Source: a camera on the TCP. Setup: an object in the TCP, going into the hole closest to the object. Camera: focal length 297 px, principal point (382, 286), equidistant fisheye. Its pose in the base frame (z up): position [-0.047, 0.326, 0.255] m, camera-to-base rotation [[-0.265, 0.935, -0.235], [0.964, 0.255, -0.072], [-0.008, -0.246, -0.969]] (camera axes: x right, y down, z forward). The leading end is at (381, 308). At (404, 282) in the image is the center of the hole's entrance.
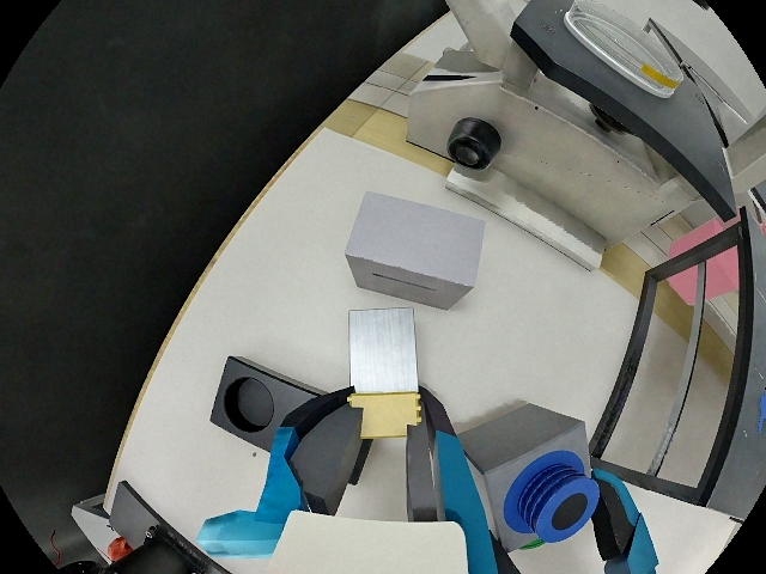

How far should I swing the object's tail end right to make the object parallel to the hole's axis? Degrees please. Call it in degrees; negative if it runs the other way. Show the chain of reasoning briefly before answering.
Leading end at (381, 308)
50 mm back along its center line: (383, 383)
If it were straight, that would be at (360, 380)
The difference has a component of 22.9 px right
At about 1.54 px/mm, that's 22.9 / 1.54 = 14.9 mm
Its tail end leans asin(14.9 / 50) = 17° that way, so its leading end points left
Answer: -17

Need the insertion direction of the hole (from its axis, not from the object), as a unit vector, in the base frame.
[-1.00, 0.00, 0.00]

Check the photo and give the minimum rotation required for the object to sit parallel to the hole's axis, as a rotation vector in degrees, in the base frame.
[0, 6, -18]

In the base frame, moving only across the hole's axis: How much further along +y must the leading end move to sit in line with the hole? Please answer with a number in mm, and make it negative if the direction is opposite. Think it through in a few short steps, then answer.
Move right ≈ 10.5 mm, along [0.00, 1.00, -0.03]
Move farther from the camera ≈ 1.0 mm, along [0.00, -0.03, -1.00]
y: 10.5 × 1.0 + 1.0 × -0.03 = 10.5 mm
Answer: 10.5

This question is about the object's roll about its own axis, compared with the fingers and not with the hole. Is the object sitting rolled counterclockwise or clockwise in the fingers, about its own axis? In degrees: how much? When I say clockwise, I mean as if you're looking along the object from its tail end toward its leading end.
0°

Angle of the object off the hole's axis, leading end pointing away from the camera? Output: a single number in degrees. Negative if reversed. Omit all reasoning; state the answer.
7

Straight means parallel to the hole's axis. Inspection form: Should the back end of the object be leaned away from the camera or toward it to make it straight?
The back end should be leaned 7° away from the camera.

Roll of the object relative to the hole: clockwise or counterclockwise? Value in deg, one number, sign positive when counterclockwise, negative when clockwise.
4

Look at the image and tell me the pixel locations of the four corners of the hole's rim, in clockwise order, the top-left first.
(372, 272), (436, 289), (435, 291), (372, 274)

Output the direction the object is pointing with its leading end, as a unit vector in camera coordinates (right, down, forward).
[-0.04, -0.94, 0.35]

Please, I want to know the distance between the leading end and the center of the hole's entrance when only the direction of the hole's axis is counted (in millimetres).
22.7

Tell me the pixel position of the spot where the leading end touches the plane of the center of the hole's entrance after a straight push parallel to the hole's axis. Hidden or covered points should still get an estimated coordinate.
(389, 277)
